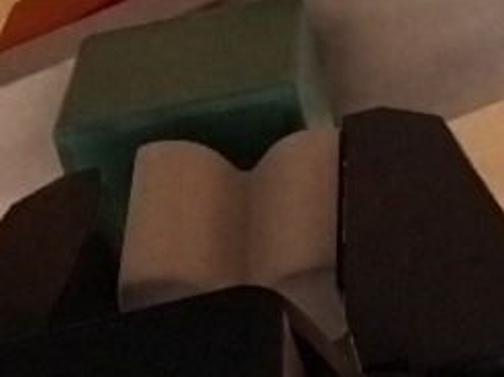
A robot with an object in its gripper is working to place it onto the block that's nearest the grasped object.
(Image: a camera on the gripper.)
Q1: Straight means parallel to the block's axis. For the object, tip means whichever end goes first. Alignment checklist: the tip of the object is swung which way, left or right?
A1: left
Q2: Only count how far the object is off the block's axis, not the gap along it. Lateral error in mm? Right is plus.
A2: 6.3 mm
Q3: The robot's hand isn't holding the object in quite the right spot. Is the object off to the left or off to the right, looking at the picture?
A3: It's off to the right.
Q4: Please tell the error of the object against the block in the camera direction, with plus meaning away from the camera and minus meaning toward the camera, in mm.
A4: -3.3 mm
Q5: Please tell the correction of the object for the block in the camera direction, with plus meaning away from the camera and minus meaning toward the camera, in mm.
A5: +3.3 mm
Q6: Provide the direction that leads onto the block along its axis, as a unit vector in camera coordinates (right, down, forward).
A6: [0.01, -0.46, 0.89]
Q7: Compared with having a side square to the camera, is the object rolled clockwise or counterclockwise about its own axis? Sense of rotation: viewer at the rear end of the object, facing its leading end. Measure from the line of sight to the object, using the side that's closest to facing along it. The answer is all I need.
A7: Counterclockwise
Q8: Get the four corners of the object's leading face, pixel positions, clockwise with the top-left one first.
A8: [133, 136], [353, 122], [364, 296], [159, 309]
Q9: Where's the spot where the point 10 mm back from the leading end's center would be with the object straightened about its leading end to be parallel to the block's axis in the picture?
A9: [249, 266]
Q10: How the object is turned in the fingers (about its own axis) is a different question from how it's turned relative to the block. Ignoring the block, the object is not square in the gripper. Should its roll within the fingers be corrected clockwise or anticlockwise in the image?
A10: Anticlockwise
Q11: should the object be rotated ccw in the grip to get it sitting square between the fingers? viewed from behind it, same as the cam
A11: yes
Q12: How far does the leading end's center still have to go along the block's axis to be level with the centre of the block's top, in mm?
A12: 4.9 mm
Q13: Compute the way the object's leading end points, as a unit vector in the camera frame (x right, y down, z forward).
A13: [-0.01, -0.55, 0.84]
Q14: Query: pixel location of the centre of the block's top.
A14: [198, 216]
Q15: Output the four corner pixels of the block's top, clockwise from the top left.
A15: [47, 133], [290, 86], [342, 295], [114, 335]
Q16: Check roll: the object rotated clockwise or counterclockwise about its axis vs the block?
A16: Clockwise
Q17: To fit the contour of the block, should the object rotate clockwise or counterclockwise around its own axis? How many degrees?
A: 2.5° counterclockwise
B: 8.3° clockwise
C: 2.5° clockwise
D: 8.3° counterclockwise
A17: D
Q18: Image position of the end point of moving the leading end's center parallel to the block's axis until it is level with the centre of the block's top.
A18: [254, 198]
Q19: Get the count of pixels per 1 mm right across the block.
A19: 8.5
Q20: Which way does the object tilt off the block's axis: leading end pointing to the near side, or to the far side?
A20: Near side
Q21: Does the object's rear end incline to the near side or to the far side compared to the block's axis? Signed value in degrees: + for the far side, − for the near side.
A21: 5.3
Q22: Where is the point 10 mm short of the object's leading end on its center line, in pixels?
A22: [251, 273]
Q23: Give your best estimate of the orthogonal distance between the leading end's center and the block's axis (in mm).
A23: 7.1 mm
